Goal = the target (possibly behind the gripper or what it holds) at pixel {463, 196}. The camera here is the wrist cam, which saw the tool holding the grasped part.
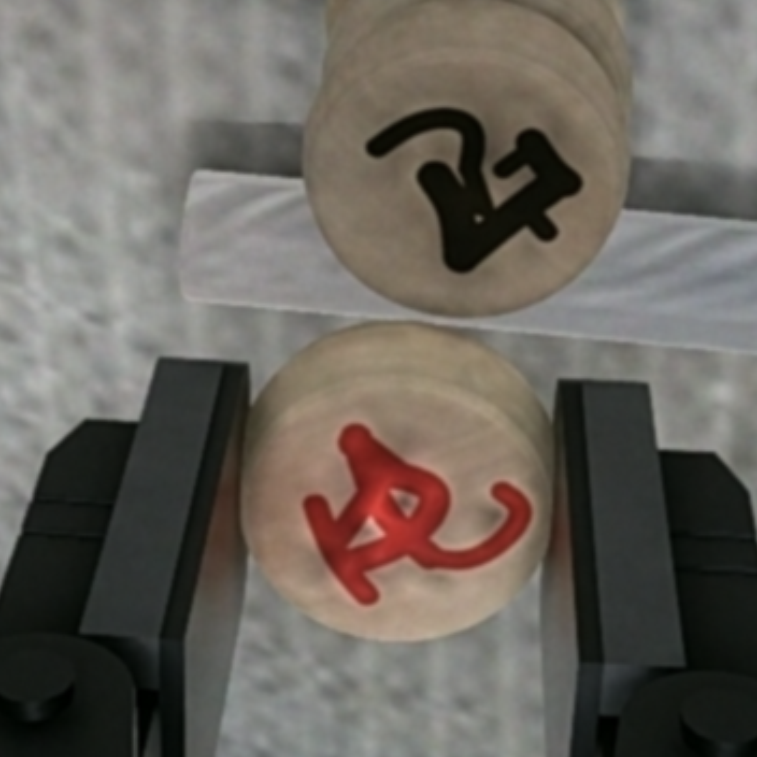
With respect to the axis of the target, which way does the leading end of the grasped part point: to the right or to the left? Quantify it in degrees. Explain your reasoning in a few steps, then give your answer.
Leading end at (400, 443)
10 mm back along its center line: (395, 511)
If it were straight, that would be at (393, 521)
The difference has a component of 1.0 px to the right
At about 13.25 px/mm, that's 1.0 / 13.25 = 0.1 mm
Its back end leans asin(0.1 / 10) = 1° that way, so its leading end points to the left
So: Left, 1 degree
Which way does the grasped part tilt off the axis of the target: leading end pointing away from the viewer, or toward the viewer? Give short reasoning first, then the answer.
Leading end at (400, 443)
10 mm back along its center line: (395, 511)
If it were straight, that would be at (393, 521)
The difference has a component of 9.6 px toward the viewer
At about 10.48 px/mm, that's 9.6 / 10.48 = 0.9 mm
Its back end leans asin(0.9 / 10) = 5° that way, so its leading end points away from the viewer
So: Away
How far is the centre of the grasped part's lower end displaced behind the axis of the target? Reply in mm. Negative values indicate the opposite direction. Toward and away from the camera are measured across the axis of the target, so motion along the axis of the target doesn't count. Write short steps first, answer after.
Leading end at (400, 443), target at (463, 196)
Gap along the axis ≈ 3.8 mm
Pushed straight on, it lands at (403, 416)
Its miss has a component of 224.1 px away from the viewer
Scale that way ≈ 10.77 px/mm
Offset = 224.1 / 10.77 = 20.8 mm
So: 20.8
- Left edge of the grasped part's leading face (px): (251, 433)
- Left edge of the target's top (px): (308, 184)
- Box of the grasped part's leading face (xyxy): [251, 311, 550, 568]
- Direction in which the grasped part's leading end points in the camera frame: [0.06, -0.47, 0.88]
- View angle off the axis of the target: 30 degrees
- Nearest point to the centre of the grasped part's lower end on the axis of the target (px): (462, 221)
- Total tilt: 5 degrees
